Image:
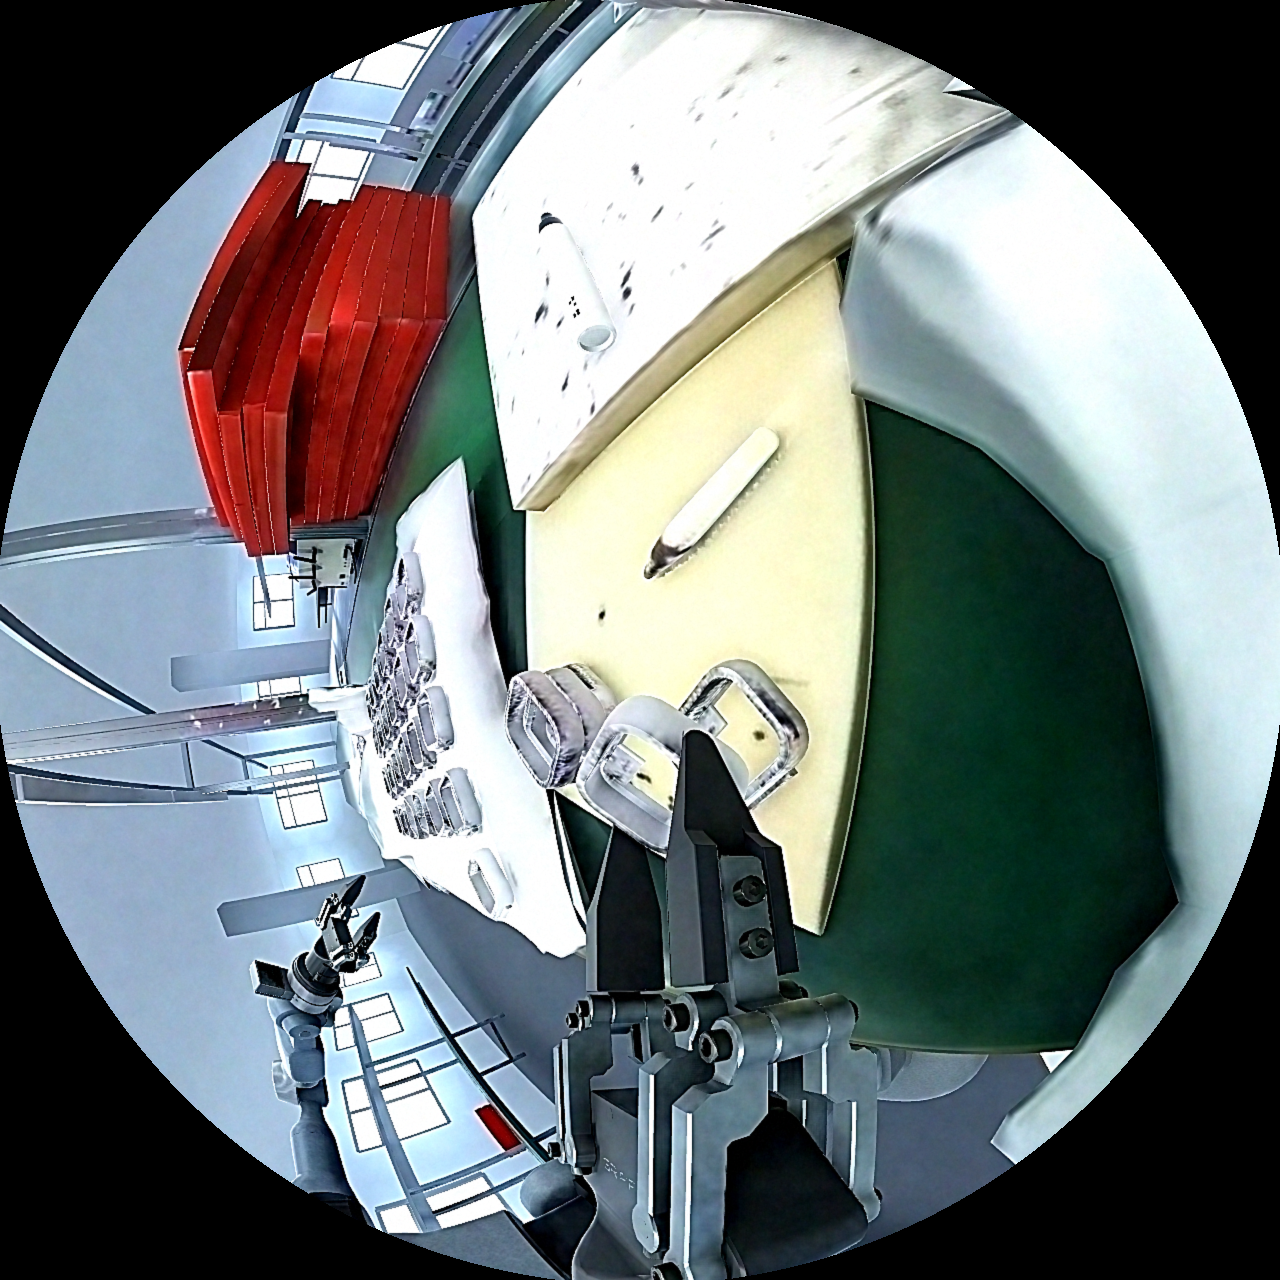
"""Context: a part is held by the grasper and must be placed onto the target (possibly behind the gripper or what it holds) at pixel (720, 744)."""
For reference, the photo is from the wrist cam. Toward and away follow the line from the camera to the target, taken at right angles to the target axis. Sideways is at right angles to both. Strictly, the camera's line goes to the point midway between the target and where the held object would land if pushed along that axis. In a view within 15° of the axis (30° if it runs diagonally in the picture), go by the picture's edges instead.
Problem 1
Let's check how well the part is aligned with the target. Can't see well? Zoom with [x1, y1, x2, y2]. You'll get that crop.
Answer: [520, 520, 880, 880]
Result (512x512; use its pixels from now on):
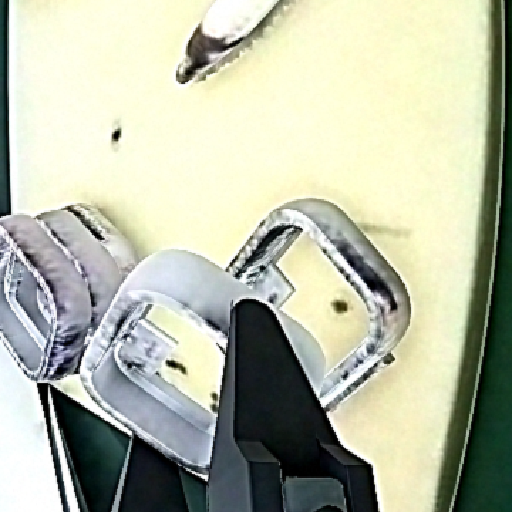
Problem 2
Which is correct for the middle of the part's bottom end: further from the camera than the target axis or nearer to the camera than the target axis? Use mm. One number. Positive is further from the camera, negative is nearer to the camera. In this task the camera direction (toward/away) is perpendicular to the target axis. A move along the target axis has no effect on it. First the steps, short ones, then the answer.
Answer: Leading end at (204, 357), target at (284, 319)
Gap along the axis ≈ 25.6 mm
Pushed straight on, it lands at (279, 324)
Its miss has a component of 6.6 px further from the camera
Scale that way ≈ 3.18 px/mm
Offset = 6.6 / 3.18 = 2.1 mm
Final answer: 2.1
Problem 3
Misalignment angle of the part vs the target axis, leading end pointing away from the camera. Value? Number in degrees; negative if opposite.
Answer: 2
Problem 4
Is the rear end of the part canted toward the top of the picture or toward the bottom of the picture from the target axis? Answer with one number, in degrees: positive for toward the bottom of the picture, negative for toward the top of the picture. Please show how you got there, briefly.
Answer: Leading end at (204, 357)
10 mm back along its center line: (182, 390)
If it were straight, that would be at (168, 372)
The difference has a component of 21.7 px toward the bottom of the picture
At about 4.96 px/mm, that's 21.7 / 4.96 = 4.4 mm
Its rear end leans asin(4.4 / 10) = 26° that way, so its leading end points toward the top of the picture
Final answer: 26
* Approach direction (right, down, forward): [0.73, -0.10, 0.67]
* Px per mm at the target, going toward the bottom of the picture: 4.2
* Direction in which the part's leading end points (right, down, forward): [0.47, -0.46, 0.75]
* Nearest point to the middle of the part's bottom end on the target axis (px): (209, 352)
